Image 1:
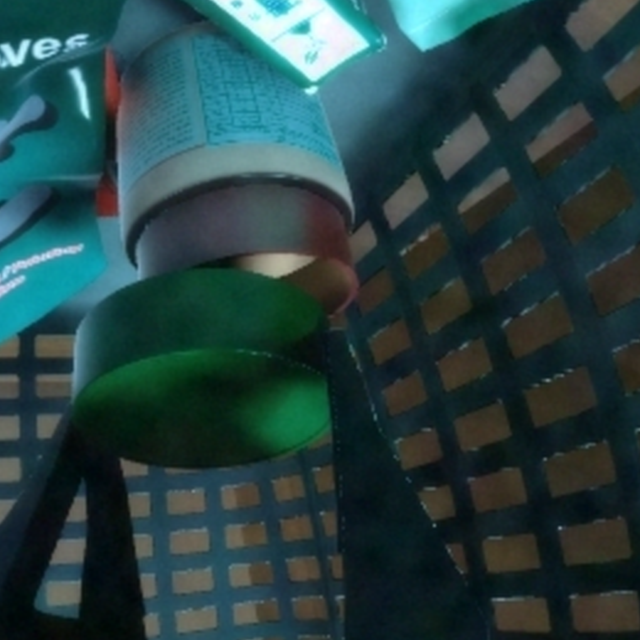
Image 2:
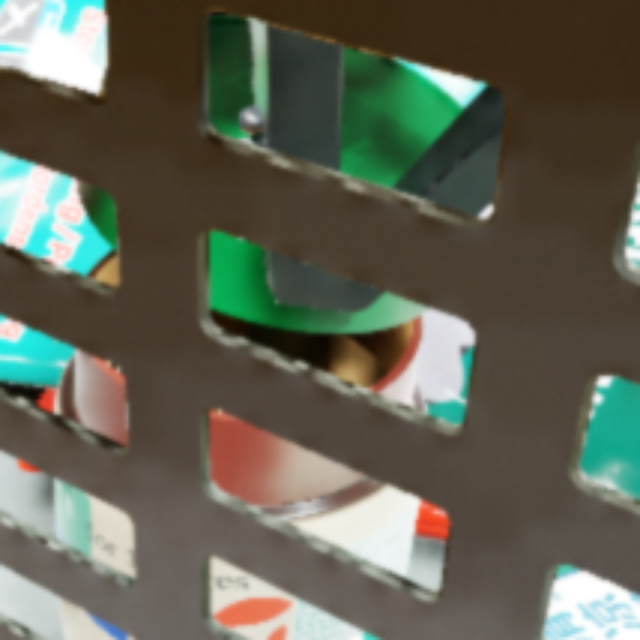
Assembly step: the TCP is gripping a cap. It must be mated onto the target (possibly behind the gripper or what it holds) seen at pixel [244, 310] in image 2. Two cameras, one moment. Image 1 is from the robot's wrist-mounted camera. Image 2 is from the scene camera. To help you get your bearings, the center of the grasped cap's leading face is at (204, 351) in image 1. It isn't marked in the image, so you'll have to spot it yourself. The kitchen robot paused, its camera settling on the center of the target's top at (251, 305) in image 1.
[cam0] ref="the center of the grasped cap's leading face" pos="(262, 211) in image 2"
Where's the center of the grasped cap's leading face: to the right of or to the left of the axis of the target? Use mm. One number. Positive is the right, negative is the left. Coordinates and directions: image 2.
2
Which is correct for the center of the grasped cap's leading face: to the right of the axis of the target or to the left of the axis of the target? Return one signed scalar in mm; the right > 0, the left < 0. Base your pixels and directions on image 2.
2
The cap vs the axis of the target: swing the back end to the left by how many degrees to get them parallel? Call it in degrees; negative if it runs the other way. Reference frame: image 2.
13
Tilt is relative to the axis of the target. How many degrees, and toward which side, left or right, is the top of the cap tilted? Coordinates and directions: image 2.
13 degrees, right
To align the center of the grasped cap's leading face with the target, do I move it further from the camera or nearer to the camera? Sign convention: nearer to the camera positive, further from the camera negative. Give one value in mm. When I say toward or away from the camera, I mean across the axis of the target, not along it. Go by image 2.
14
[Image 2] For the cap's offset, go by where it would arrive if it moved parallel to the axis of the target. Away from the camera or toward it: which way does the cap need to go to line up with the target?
toward
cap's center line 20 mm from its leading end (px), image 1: (208, 421)
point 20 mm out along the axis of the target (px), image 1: (261, 376)
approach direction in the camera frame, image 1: [-0.10, -0.94, 0.32]
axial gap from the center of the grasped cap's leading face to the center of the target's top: 12 mm
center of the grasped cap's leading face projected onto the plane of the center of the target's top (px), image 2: (258, 265)
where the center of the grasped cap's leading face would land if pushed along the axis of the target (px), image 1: (199, 311)
